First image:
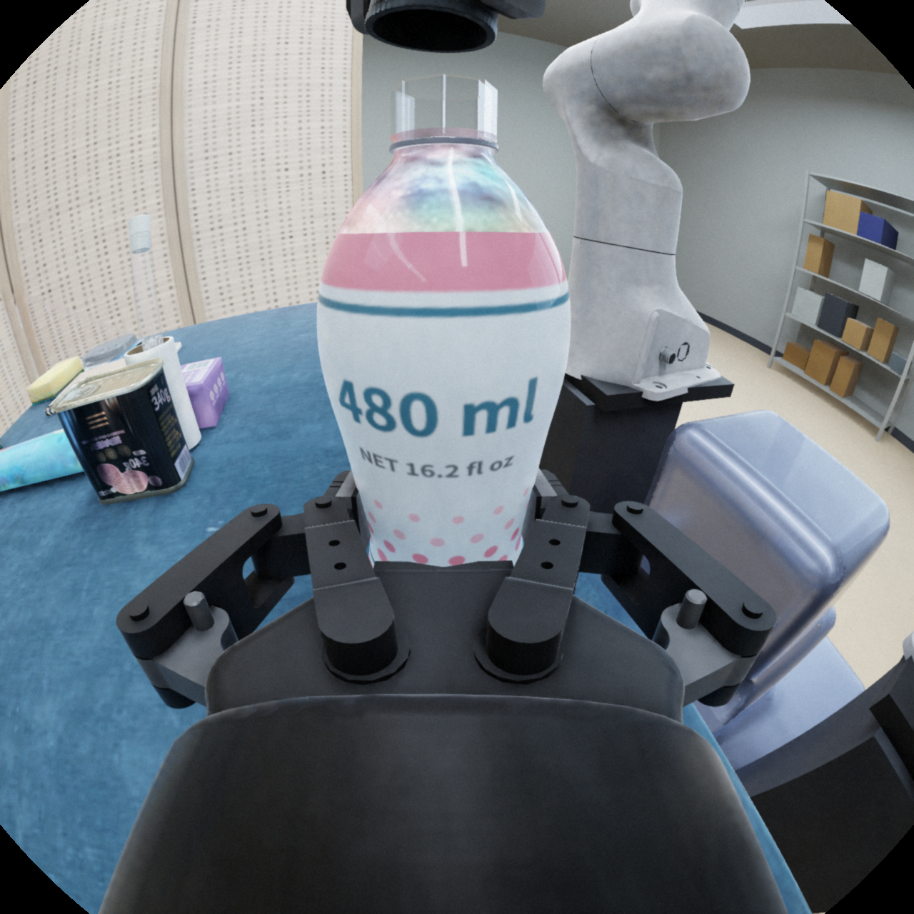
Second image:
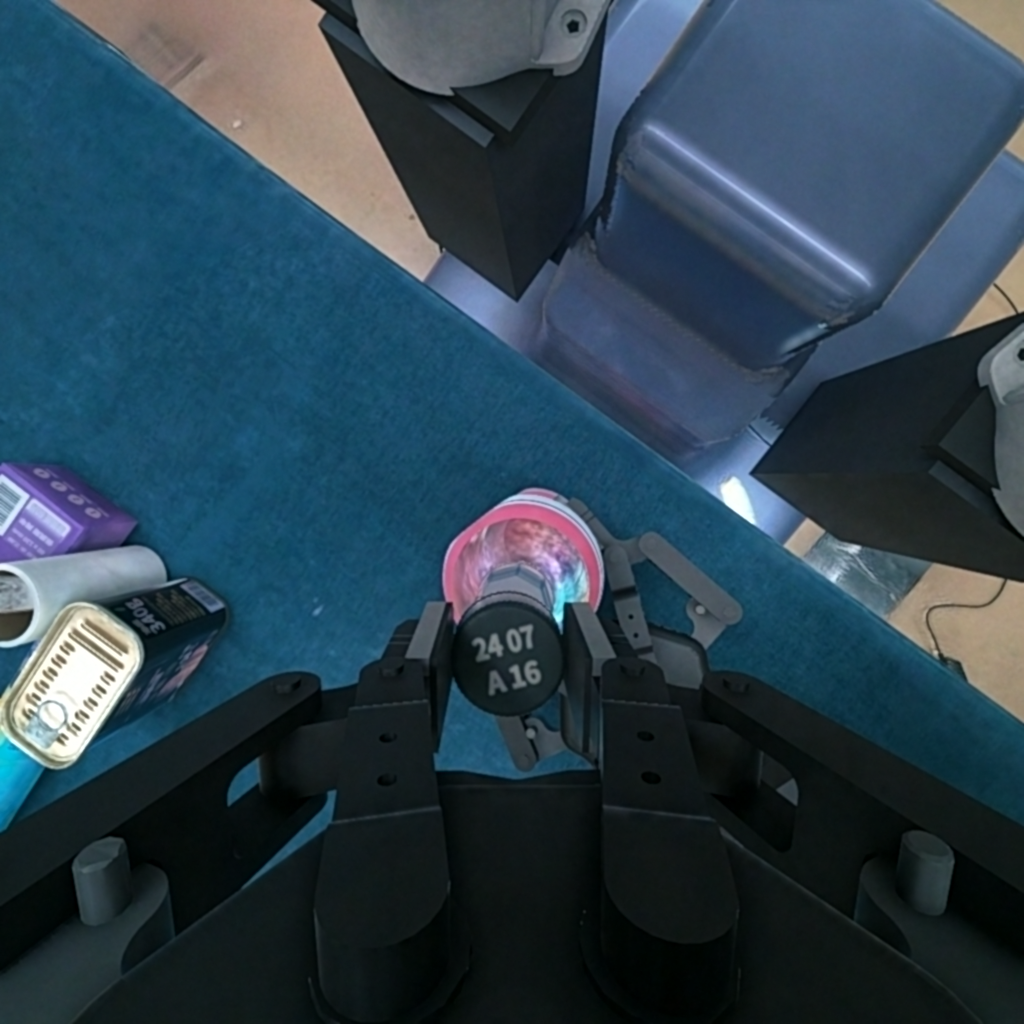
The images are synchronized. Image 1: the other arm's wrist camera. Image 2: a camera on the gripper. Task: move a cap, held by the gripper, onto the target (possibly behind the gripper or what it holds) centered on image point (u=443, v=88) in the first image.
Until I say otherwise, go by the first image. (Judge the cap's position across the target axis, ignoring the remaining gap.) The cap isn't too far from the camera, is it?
No, it isn't.
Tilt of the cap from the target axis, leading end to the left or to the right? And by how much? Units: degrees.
7° left
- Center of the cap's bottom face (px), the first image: (429, 32)
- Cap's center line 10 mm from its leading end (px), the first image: (435, 1)
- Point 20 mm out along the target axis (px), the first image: (444, 24)
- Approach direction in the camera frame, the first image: [-0.01, 0.82, 0.58]
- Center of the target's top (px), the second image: (511, 611)
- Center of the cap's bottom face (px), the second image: (507, 643)
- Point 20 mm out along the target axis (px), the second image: (506, 629)
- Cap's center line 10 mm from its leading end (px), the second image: (508, 652)
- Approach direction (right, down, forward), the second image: [0.07, -0.06, 1.00]
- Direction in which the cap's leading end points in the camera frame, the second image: [-0.02, 0.01, 1.00]
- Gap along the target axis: 15.4 mm
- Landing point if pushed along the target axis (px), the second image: (511, 628)
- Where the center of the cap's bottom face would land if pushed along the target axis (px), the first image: (429, 84)
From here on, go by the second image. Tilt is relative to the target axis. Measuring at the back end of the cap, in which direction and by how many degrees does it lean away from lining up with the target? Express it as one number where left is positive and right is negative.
-4°
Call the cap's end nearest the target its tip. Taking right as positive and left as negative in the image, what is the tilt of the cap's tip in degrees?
-4°
